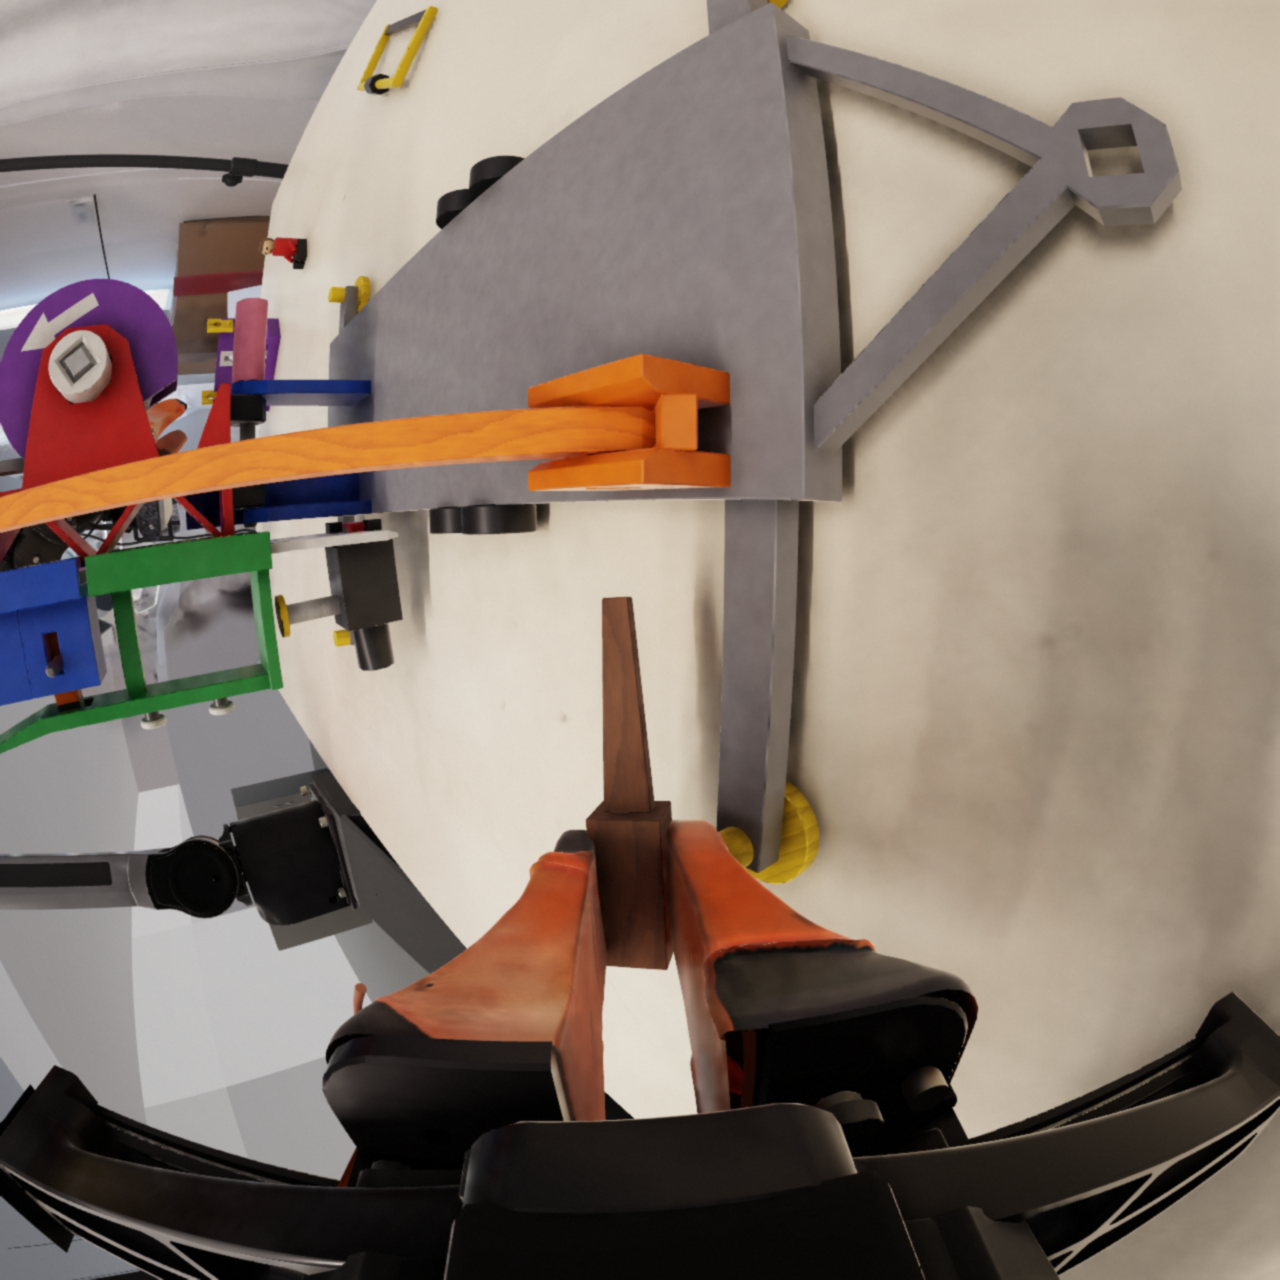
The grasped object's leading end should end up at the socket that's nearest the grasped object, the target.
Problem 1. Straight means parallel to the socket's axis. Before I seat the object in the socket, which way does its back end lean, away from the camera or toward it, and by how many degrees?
Toward the camera, by 10 degrees.
